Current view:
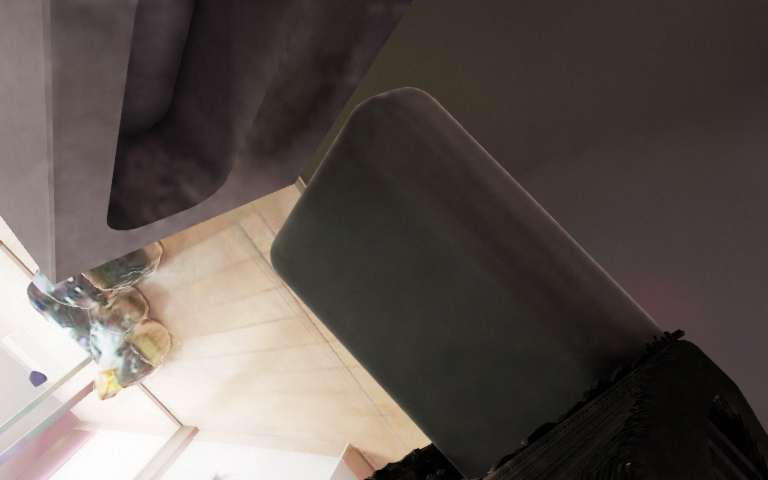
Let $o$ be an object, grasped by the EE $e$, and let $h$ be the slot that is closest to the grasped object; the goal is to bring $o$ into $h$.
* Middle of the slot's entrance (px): [198, 121]
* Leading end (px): [324, 173]
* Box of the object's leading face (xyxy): [263, 81, 401, 247]
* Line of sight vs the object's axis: 74°
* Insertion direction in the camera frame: [-0.64, -0.77, 0.07]
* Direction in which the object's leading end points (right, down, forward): [-0.69, -0.73, 0.06]
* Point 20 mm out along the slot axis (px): [260, 199]
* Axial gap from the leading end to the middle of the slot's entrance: 16 mm
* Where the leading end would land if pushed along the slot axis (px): [288, 129]
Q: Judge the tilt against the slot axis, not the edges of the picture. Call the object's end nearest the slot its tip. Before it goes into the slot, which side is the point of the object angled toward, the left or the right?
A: It's angled toward the left.
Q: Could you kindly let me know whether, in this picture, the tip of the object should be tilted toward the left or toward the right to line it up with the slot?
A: The tip should be tilted toward the right.
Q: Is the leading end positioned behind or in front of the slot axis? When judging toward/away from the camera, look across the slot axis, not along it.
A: Behind
